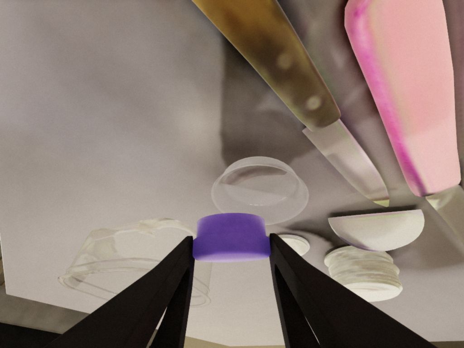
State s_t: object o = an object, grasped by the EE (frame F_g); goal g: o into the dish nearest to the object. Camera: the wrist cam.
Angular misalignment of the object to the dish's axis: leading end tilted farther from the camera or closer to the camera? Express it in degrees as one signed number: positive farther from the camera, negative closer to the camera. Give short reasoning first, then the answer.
Leading end at [230, 222]
10 mm back along its center line: [231, 241]
If it were straight, that would be at [228, 239]
The difference has a component of 2.6 px farther from the camera
At about 0.9 px/mm, that's 2.6 / 0.9 = 2.9 mm
Its tail end leans asin(2.9 / 10) = 17° that way, so its leading end points closer to the camera
Answer: -17
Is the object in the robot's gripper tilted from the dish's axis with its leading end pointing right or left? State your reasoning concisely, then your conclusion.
Leading end at [230, 222]
10 mm back along its center line: [231, 241]
If it were straight, that would be at [228, 239]
The difference has a component of 2.4 px right
At about 1.88 px/mm, that's 2.4 / 1.88 = 1.3 mm
Its tail end leans asin(1.3 / 10) = 7° that way, so its leading end points left
Answer: left
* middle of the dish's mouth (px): [258, 198]
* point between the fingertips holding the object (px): [231, 243]
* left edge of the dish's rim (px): [213, 195]
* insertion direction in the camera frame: [0.11, -0.71, 0.70]
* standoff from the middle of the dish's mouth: 20.3 mm
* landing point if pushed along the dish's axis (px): [234, 194]
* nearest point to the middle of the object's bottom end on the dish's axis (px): [257, 227]
